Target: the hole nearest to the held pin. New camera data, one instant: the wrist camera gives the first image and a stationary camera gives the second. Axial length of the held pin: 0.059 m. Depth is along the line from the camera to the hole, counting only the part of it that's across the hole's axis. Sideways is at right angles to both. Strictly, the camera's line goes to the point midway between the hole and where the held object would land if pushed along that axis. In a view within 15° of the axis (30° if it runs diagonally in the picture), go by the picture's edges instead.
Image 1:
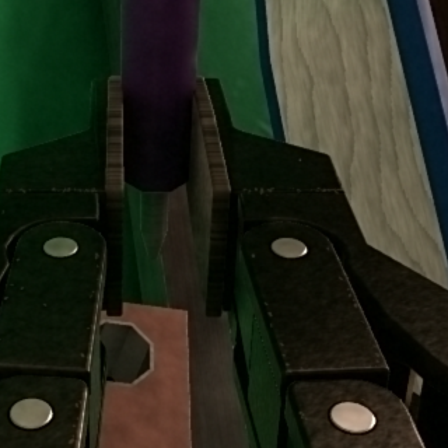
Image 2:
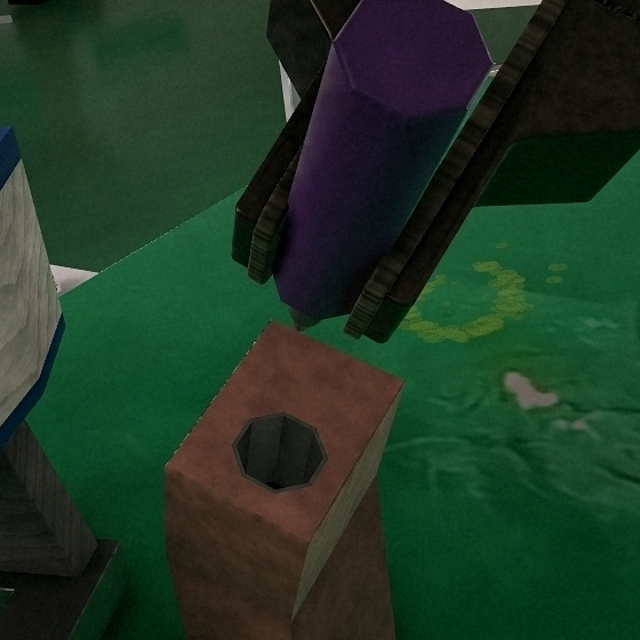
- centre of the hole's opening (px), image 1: (117,352)
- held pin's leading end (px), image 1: (153,257)
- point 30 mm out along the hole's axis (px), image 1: (152,264)
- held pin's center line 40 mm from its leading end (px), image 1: (158,46)
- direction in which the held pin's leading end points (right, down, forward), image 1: [0.03, 0.83, 0.55]
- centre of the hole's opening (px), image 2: (279,451)
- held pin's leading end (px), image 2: (300,326)
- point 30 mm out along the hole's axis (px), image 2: (298,330)
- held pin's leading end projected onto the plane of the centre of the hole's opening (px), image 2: (279,453)
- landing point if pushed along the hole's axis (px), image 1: (116,350)
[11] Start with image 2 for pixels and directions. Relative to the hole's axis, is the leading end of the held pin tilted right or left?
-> left
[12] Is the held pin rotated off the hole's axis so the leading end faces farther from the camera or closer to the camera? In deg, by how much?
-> farther, 18 deg
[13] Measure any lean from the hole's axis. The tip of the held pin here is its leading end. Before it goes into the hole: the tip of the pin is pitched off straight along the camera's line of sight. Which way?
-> Away from the lens
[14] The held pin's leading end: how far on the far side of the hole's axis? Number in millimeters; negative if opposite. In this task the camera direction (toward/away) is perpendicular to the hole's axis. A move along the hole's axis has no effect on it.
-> -0.4
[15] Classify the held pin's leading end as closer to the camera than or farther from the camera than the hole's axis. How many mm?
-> closer, 0.4 mm
